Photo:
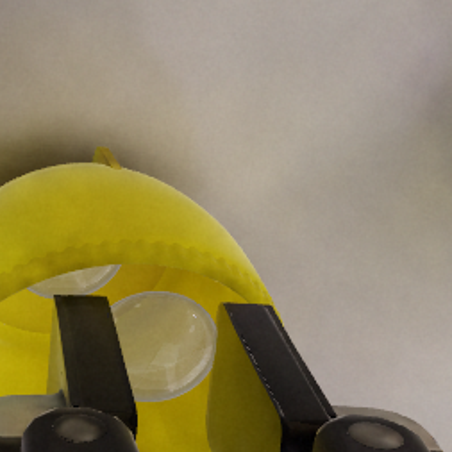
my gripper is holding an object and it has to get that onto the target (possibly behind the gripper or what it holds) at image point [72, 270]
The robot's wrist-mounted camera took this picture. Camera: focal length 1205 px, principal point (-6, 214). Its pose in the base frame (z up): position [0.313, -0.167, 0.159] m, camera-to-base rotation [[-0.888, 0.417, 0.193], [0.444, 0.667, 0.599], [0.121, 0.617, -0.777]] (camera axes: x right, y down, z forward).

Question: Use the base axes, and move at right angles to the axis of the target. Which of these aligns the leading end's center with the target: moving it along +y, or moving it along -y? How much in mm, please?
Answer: 6.0 mm +y
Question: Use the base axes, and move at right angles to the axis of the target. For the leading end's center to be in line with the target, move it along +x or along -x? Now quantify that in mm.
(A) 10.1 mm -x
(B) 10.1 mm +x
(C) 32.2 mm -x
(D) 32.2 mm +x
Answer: B
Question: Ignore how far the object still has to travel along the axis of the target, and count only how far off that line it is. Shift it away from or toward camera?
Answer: Away
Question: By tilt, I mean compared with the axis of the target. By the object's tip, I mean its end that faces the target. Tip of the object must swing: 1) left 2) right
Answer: 1
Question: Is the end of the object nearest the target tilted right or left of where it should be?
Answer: right
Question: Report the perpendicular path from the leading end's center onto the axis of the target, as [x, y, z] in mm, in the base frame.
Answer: [10.1, 6.0, 0.0]
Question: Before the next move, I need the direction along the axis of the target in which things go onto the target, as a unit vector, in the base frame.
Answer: [0.00, 0.00, -1.00]
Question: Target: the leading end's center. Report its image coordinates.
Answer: (149, 334)
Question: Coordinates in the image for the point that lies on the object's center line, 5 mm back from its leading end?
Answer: (153, 359)
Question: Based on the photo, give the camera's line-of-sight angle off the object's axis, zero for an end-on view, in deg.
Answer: 46
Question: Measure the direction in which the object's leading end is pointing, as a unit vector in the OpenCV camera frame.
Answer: [-0.01, -0.64, 0.77]
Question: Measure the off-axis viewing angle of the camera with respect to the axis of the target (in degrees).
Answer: 42
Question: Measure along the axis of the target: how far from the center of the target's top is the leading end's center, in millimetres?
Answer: 26.4 mm
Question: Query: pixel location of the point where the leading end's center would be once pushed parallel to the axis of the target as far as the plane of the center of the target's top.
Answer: (113, 220)
